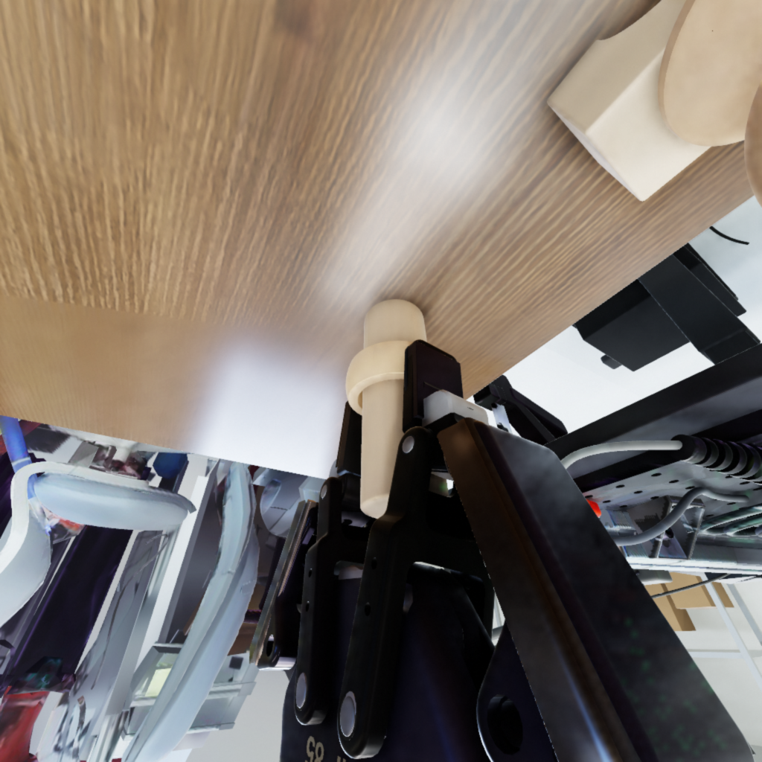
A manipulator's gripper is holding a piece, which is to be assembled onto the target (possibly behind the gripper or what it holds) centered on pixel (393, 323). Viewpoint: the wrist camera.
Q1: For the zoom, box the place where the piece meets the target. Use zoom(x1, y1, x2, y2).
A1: zoom(320, 260, 480, 420)
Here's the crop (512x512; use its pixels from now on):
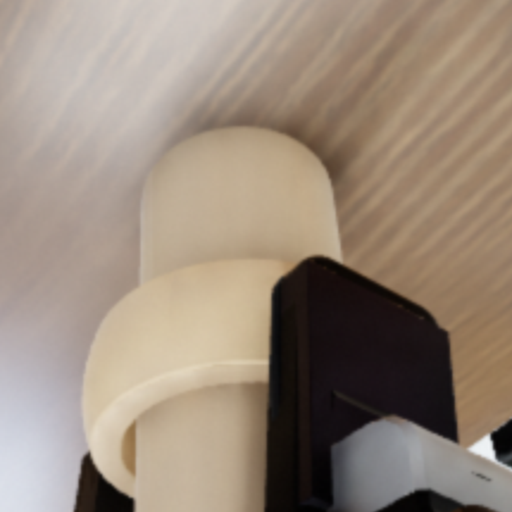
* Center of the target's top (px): [236, 204]
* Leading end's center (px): [241, 352]
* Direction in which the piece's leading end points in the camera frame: [-0.01, -0.83, 0.55]
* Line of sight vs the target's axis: 42 degrees
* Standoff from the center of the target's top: 29.5 mm
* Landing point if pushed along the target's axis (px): [233, 205]
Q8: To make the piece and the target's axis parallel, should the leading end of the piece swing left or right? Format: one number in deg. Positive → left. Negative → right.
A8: 1
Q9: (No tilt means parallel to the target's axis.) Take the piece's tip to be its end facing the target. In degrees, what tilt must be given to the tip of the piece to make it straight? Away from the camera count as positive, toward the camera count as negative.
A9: +4°
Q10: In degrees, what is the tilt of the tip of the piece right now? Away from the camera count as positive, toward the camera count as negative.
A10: -4°
